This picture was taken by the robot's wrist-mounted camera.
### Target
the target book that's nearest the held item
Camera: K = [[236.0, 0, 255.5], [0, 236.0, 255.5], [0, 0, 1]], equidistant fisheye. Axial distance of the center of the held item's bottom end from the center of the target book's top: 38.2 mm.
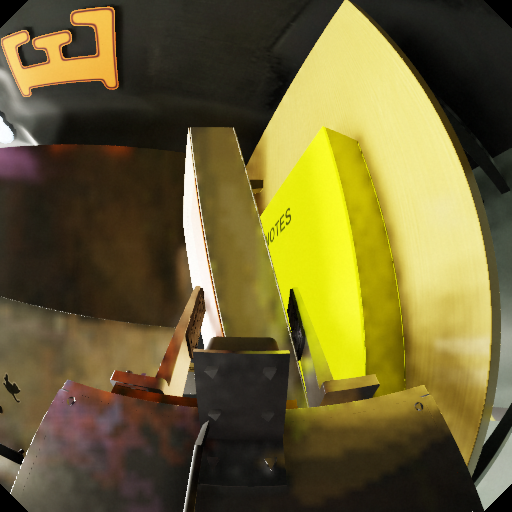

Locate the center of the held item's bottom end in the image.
[240, 284]
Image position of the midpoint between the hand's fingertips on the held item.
[246, 300]
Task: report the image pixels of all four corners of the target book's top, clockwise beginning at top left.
[322, 125], [360, 453], [259, 401], [258, 218]
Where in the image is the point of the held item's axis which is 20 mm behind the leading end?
[220, 287]
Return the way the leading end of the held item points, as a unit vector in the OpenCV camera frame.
[0.93, -0.12, 0.34]
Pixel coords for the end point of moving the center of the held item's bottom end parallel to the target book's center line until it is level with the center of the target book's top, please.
[277, 287]
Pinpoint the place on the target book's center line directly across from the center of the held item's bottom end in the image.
[249, 284]
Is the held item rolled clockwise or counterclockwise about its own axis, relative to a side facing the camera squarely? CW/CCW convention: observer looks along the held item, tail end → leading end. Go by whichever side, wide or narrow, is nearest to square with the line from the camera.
Counterclockwise
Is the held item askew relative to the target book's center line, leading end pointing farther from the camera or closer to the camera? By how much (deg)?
1.7° farther
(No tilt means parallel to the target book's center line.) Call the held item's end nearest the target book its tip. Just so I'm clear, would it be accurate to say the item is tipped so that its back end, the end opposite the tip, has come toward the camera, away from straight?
Yes
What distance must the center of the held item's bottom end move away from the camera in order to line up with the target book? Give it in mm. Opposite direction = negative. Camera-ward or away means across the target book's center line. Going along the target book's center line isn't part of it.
-30.1
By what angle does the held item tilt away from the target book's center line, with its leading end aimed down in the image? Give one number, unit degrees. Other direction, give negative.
-14.0
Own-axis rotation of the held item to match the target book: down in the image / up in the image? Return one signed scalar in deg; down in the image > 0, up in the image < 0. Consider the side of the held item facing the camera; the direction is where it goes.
0.5
